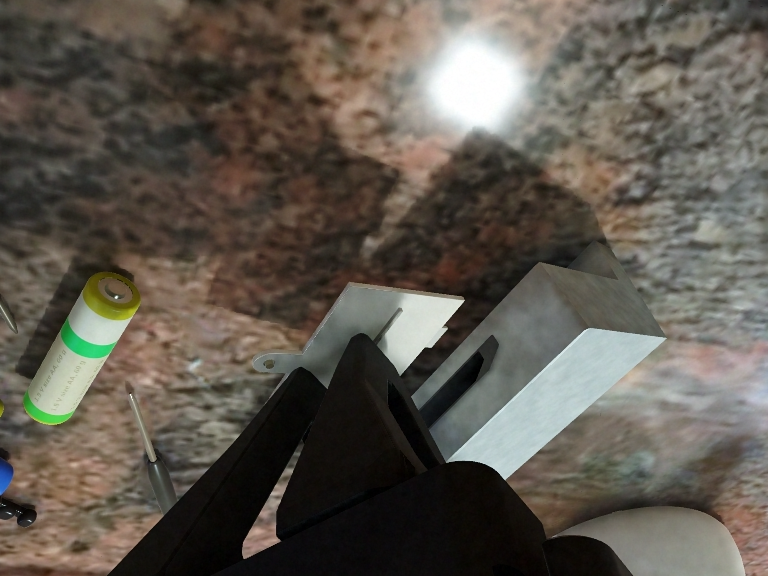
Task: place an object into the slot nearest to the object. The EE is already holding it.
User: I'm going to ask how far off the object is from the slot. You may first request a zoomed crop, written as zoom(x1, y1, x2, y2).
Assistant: zoom(150, 120, 560, 530)
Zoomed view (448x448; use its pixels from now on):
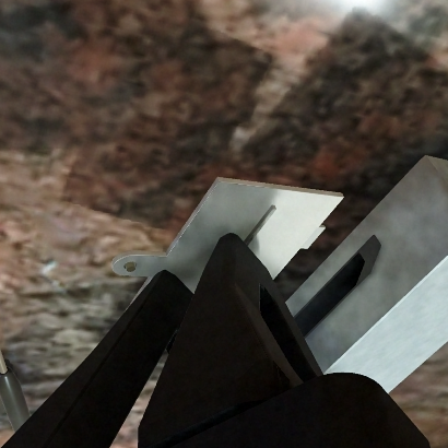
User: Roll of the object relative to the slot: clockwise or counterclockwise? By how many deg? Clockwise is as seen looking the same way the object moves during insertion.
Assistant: clockwise, 4.5°
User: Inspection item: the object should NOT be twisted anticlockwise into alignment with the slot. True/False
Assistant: False
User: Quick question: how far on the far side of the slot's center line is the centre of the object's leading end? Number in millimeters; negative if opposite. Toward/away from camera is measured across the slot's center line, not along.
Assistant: -2.6
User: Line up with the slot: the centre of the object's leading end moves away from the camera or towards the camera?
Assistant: away
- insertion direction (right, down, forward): [0.71, 0.11, 0.70]
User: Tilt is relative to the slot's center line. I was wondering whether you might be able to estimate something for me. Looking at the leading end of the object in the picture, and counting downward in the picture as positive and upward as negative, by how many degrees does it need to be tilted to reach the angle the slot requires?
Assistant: -1.7°
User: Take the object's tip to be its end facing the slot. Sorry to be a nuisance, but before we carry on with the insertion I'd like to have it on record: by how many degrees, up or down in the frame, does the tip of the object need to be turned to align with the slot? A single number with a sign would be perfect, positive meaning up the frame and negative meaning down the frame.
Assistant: +1.7°
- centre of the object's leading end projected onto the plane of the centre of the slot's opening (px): (294, 273)
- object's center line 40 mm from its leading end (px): (130, 263)
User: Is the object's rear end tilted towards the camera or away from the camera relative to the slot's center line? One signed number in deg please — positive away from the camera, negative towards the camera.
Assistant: 11.7
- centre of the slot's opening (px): (286, 340)
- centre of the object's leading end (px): (284, 273)
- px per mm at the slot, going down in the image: 4.2
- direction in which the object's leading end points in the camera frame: [0.84, 0.11, 0.54]
